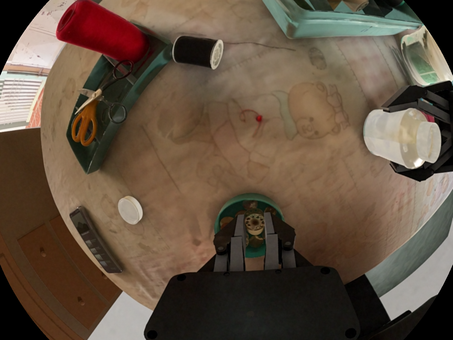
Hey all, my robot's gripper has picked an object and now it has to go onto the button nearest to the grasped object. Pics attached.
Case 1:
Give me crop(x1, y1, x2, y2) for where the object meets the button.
crop(200, 150, 300, 250)
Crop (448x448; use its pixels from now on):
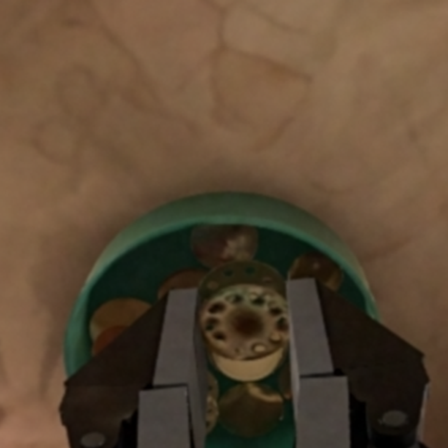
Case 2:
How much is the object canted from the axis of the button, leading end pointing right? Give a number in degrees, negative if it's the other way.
-0.4
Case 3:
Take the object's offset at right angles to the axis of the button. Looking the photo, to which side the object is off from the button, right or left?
Right
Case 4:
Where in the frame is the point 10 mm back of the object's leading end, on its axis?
[243, 323]
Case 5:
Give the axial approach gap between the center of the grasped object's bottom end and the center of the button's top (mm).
30
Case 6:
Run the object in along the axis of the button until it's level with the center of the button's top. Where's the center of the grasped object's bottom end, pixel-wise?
[241, 240]
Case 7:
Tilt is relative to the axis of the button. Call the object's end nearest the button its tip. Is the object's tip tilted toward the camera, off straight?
Yes.
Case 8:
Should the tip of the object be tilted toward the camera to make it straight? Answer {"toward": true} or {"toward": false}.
{"toward": false}
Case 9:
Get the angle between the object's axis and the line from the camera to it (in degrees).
34.8
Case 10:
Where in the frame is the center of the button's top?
[224, 242]
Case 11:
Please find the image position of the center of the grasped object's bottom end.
[242, 297]
